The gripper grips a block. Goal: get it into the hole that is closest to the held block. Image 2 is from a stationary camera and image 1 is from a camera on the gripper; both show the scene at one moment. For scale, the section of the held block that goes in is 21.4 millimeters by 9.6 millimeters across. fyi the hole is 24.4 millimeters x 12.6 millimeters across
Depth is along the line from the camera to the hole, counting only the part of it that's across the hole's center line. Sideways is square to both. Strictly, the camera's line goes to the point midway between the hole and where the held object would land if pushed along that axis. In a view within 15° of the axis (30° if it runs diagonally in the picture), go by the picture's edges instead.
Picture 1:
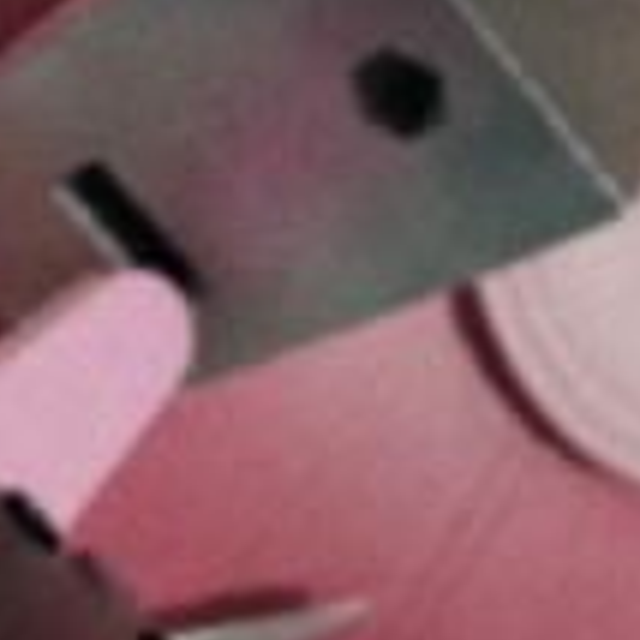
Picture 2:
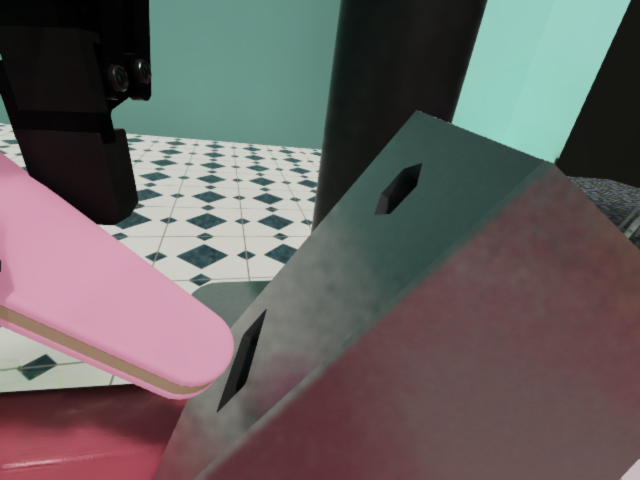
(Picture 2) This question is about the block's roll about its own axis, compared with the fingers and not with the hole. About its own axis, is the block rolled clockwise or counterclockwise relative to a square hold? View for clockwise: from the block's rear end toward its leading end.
Clockwise
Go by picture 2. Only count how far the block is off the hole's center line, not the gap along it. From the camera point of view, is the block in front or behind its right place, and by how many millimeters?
In front, 6.6 mm
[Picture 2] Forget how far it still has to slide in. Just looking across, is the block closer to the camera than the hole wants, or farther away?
closer
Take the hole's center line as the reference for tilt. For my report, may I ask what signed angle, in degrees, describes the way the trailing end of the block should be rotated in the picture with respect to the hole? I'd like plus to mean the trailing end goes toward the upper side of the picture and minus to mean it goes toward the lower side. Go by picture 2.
-3°
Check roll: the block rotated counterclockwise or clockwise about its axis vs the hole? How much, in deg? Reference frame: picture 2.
9 deg clockwise
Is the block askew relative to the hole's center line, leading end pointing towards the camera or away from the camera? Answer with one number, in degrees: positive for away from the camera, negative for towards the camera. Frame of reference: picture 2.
-4
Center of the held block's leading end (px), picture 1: (160,299)
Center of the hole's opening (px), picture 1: (130,239)
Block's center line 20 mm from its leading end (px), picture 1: (70,387)
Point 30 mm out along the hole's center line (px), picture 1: (5,382)
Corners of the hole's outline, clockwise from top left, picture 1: (48,187), (97,157), (215,292), (162,315)
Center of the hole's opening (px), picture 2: (244,355)
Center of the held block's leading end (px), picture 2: (222,371)
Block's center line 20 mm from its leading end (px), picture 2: (139,320)
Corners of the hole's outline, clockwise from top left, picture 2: (267,307), (245,383), (215,414), (243,334)
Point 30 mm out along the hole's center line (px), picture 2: (128,291)
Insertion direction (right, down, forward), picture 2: [0.79, 0.56, 0.25]
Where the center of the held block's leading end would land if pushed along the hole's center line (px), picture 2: (238,380)
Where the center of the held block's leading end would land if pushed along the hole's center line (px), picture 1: (175,280)
